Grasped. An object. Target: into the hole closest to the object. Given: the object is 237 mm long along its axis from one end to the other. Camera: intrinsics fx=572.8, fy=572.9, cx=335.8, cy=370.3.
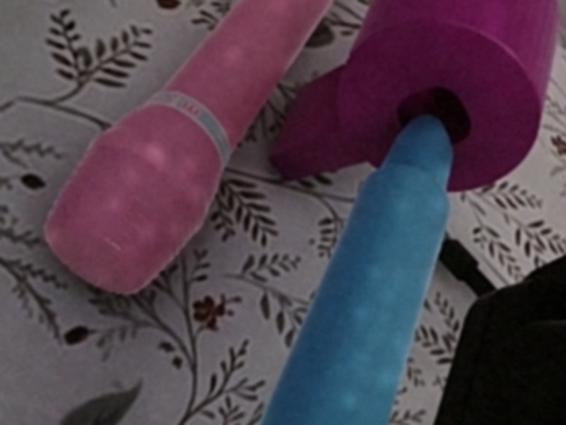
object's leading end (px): (429, 134)
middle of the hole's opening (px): (433, 120)
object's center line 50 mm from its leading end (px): (394, 231)
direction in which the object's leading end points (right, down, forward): [0.31, -0.84, 0.45]
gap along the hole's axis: 4.5 mm
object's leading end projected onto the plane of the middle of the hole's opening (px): (431, 125)
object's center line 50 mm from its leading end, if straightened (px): (396, 239)

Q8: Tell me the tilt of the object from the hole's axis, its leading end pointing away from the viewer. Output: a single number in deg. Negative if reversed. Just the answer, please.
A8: +4

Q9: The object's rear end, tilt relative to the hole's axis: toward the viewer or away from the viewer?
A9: toward

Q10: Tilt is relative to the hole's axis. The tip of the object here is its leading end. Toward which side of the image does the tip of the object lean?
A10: Right

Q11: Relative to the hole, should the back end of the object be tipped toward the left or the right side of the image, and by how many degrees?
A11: Toward the right side, 2 degrees

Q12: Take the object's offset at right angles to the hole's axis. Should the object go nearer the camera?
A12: Yes
